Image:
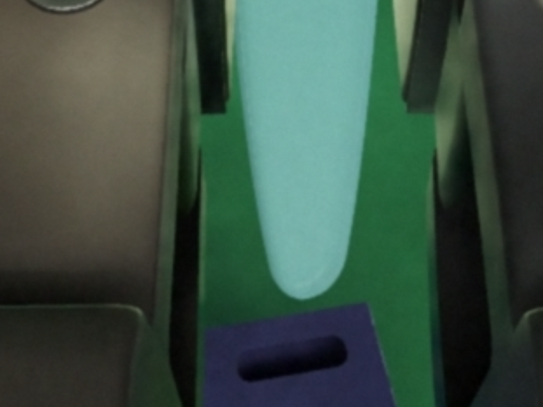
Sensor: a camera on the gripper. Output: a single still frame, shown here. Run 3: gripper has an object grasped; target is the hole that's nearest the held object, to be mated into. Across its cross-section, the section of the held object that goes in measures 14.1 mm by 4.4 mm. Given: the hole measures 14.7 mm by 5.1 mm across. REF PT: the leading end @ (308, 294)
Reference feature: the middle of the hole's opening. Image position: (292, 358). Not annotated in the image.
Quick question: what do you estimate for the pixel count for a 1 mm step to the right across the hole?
7.6
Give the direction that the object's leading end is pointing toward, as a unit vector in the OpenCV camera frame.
[-0.04, 0.84, 0.55]
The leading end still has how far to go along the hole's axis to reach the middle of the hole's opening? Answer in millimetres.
13 mm
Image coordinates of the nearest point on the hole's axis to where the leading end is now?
(289, 296)
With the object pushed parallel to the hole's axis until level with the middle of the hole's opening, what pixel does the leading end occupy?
(309, 356)
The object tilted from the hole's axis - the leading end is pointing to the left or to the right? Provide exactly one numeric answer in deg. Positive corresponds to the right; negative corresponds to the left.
-1
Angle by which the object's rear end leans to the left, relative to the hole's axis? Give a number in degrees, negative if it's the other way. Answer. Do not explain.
-1
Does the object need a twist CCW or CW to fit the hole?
It needs a 14° twist CW.
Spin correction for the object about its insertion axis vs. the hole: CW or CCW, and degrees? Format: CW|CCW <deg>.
CW 14
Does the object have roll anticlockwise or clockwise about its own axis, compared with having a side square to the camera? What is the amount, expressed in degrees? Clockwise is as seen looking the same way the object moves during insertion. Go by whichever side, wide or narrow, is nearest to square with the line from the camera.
Anticlockwise, 24°
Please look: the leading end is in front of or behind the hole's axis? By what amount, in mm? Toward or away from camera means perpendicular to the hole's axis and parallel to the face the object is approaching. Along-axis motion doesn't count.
0 mm
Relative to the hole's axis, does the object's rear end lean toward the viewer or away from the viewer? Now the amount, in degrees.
Away, 11°
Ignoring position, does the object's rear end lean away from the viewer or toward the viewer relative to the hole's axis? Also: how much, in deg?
Away, 11°
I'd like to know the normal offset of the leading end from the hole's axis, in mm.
2 mm
